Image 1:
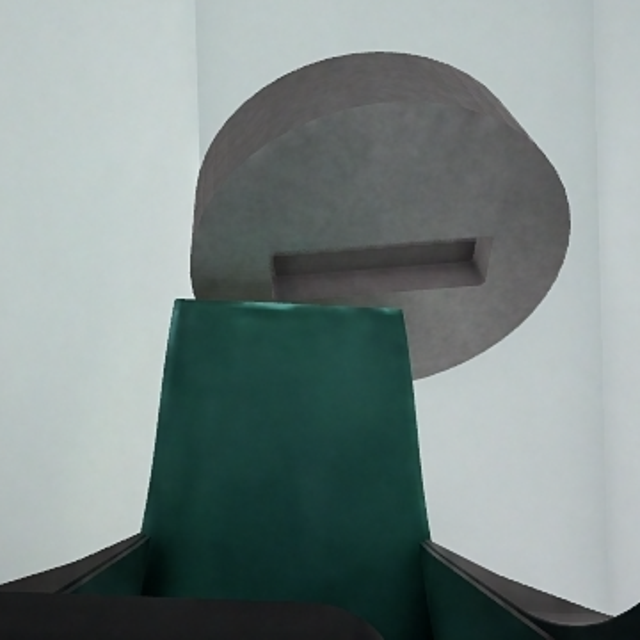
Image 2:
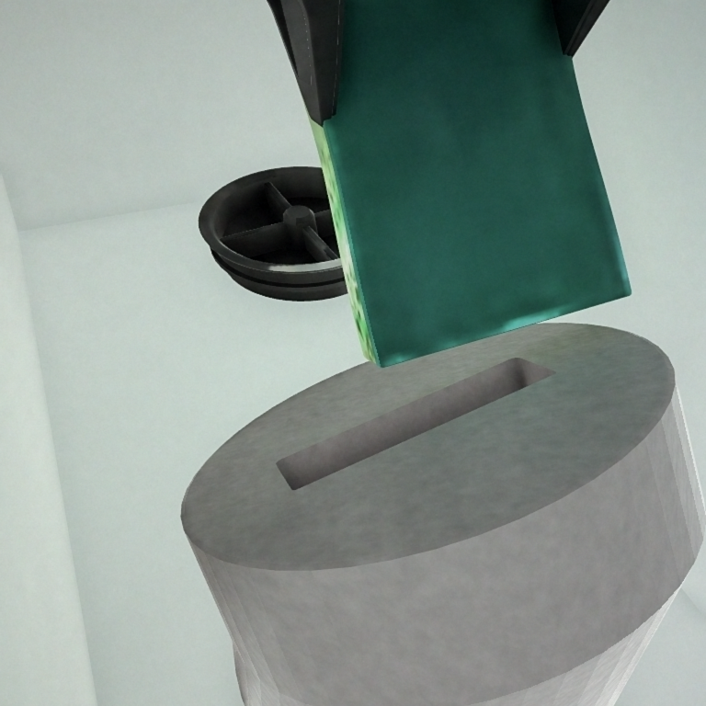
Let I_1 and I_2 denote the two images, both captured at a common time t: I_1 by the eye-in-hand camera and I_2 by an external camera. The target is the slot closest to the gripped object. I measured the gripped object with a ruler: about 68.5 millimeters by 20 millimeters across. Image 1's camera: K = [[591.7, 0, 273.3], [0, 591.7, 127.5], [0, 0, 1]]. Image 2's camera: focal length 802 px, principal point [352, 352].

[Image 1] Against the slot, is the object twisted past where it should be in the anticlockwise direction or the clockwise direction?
clockwise

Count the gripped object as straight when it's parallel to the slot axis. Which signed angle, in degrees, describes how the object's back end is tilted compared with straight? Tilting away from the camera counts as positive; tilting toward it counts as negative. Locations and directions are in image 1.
+6°

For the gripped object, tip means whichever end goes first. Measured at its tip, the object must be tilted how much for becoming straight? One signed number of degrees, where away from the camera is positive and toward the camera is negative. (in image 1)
+6°

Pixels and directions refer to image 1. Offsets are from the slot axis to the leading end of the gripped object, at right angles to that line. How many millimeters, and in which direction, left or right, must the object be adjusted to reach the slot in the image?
32.0 mm, right

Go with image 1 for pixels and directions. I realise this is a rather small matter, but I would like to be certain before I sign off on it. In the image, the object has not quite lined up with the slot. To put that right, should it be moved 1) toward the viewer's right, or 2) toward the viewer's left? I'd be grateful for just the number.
1

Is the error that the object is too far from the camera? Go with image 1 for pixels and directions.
Yes

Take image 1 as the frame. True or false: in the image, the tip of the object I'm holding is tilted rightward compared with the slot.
True
